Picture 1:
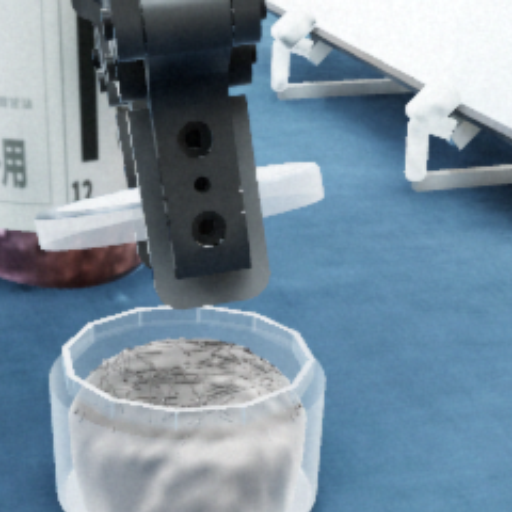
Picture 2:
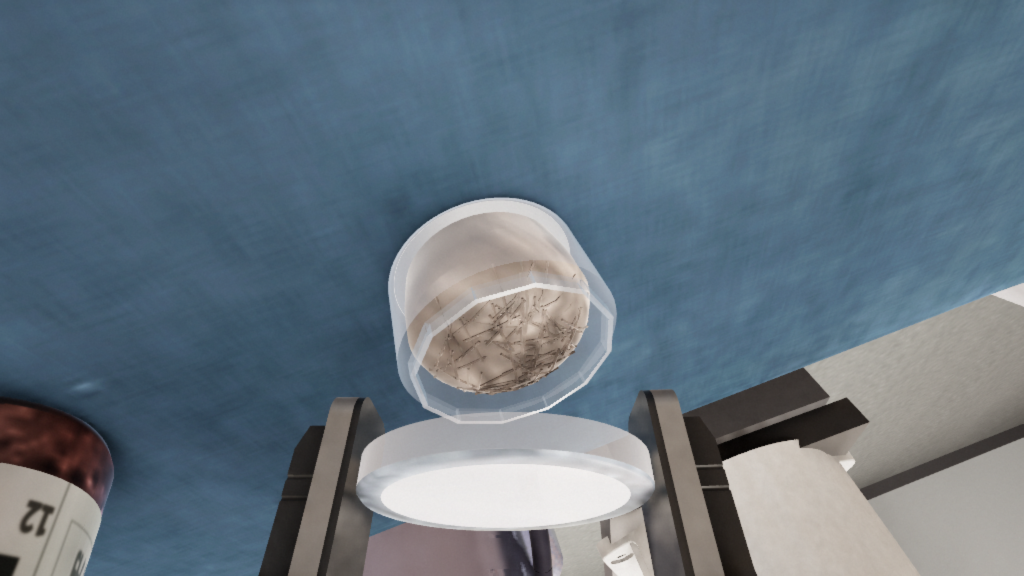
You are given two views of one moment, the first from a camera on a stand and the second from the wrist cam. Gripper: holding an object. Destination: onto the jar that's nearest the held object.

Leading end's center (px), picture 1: (182, 220)
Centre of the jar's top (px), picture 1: (188, 353)
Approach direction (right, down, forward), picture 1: [-0.03, 0.87, 0.49]
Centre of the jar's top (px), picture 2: (517, 362)
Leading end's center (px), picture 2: (505, 467)
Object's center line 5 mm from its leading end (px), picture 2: (506, 491)
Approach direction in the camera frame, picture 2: [-0.28, -0.66, 0.70]
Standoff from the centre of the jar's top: 26.6 mm
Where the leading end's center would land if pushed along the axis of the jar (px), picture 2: (478, 373)
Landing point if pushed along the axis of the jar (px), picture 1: (182, 334)
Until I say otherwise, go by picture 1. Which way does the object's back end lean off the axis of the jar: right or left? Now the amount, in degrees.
11° left
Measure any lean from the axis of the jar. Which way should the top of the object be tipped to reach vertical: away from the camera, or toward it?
toward
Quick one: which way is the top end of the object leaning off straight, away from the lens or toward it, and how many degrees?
Away from the lens, 15°
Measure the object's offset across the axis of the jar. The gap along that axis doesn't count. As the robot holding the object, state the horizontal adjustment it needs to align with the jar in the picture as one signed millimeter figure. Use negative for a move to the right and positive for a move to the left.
-1.4 mm
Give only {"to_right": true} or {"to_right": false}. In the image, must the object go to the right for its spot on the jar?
{"to_right": true}
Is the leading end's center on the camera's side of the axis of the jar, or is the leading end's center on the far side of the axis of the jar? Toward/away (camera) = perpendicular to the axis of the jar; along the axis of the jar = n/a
Far side
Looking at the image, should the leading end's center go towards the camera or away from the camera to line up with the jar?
Towards
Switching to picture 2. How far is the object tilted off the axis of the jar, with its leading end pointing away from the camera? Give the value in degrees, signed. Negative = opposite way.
-8
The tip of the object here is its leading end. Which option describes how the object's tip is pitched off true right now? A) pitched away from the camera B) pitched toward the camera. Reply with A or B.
B
